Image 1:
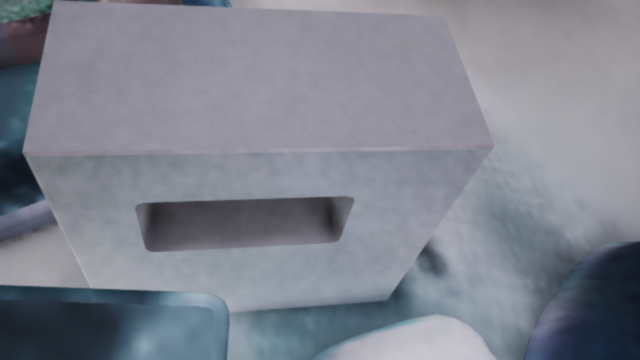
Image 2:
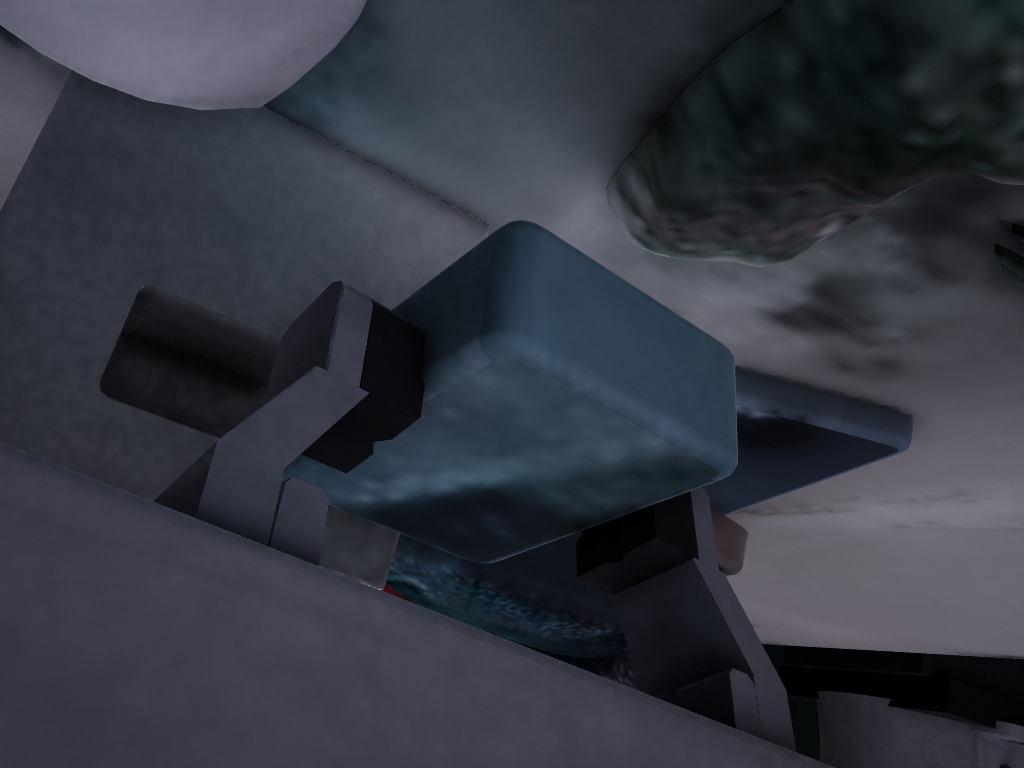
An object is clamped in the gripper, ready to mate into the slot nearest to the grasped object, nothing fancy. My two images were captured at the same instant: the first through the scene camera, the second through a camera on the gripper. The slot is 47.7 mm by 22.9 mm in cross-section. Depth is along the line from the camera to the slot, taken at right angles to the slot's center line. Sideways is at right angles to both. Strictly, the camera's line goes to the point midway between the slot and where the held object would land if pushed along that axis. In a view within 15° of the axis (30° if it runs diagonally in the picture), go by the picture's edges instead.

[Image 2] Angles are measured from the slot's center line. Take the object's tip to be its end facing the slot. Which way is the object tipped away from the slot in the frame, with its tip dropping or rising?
dropping

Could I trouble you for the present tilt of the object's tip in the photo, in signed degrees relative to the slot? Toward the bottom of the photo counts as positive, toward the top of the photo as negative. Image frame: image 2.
+6°

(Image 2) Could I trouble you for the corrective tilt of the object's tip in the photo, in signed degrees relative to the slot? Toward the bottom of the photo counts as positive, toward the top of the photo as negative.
-6°

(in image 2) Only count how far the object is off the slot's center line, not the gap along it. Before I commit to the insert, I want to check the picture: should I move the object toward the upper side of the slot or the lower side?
Move it toward the upper side in the picture.

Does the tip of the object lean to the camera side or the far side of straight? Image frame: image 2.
It leans to the camera side, by 14°.

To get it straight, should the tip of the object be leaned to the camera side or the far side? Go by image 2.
Lean it 14° to the far side.

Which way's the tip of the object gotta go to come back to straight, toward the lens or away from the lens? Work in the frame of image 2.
Away

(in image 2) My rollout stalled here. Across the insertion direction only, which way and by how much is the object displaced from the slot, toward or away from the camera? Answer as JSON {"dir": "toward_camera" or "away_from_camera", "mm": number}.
{"dir": "away_from_camera", "mm": 11}
